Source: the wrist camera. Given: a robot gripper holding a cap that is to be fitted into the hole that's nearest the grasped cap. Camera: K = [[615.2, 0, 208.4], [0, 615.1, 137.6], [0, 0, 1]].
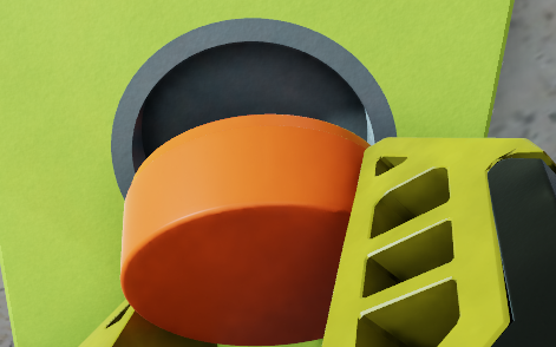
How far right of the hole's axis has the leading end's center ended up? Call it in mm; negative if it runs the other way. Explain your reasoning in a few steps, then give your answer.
Leading end at (259, 202), hole at (251, 159)
Gap along the axis ≈ 15.6 mm
Pushed straight in, it lands at (260, 166)
Its miss has a component of 9.8 px right
Scale that way ≈ 4.66 px/mm
Offset = 9.8 / 4.66 = 2.1 mm
So: 2.1
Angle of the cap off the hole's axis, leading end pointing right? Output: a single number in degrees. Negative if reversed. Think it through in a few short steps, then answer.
Leading end at (259, 202)
10 mm back along its center line: (262, 247)
If it were straight, that would be at (258, 230)
The difference has a component of 5.5 px right
At about 5.58 px/mm, that's 5.5 / 5.58 = 1.0 mm
Its back end leans asin(1.0 / 10) = 6° that way, so its leading end points left
So: -6
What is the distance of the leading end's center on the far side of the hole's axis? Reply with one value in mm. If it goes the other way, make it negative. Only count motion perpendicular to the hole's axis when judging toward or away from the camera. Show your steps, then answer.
Leading end at (259, 202), hole at (251, 159)
Gap along the axis ≈ 15.6 mm
Pushed straight in, it lands at (260, 166)
Its miss has a component of 6.4 px away from the camera
Scale that way ≈ 4.16 px/mm
Offset = 6.4 / 4.16 = 1.5 mm
So: 1.5
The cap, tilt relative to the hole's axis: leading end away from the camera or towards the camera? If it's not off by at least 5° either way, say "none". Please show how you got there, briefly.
If it were straight, the cap would be seen about 30° from end-on
It's seen about 55° from end-on
Its back end leans 55 - 30 = 25° away from the camera, so its leading end points towards the camera
So: Towards
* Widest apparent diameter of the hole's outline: 243 px
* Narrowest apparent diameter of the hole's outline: 217 px
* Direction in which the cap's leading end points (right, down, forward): [-0.01, -0.75, 0.66]
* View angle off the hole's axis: 26°
